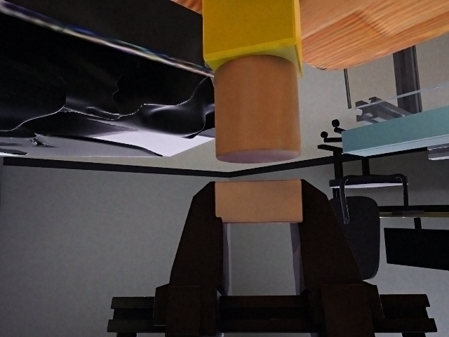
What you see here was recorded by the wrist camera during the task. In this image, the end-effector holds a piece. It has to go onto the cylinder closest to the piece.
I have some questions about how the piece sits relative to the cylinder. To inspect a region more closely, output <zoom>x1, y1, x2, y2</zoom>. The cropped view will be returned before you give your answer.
<zoom>180, 100, 350, 270</zoom>
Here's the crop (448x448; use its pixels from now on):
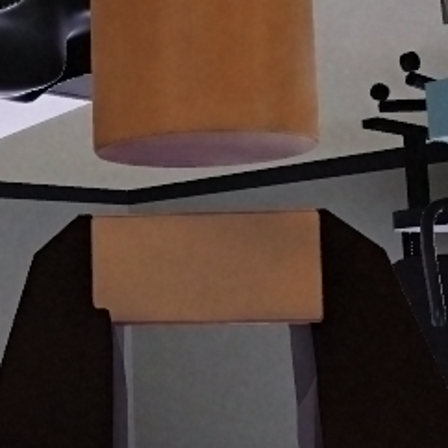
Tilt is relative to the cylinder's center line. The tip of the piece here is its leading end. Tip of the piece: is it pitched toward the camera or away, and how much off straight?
Away, 3°
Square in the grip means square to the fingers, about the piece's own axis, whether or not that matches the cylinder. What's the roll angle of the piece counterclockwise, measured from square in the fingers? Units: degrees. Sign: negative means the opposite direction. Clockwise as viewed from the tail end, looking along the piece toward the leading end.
2
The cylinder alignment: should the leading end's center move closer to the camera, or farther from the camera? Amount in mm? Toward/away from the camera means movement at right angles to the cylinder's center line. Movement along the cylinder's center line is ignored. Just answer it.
Closer, 16.7 mm
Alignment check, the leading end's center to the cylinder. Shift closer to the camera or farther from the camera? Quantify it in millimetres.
Closer, 16.7 mm
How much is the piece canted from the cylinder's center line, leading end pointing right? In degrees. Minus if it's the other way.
0
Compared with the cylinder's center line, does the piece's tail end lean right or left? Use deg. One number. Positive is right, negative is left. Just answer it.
0
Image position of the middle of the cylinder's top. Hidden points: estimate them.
(205, 152)
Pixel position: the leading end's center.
(203, 223)
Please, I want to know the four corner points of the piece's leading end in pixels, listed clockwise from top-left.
(89, 213), (319, 207), (295, 231), (115, 236)
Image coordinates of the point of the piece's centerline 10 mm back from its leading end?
(205, 291)
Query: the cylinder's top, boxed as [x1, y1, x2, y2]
[93, 131, 319, 168]
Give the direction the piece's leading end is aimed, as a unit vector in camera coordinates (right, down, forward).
[-0.01, -0.99, 0.17]
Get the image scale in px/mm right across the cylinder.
7.8
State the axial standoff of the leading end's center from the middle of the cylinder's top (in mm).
8.1 mm
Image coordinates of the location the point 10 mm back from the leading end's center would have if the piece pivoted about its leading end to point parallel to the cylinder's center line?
(206, 291)
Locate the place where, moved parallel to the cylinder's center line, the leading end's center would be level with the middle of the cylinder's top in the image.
(201, 170)
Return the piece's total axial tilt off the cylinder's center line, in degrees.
3°
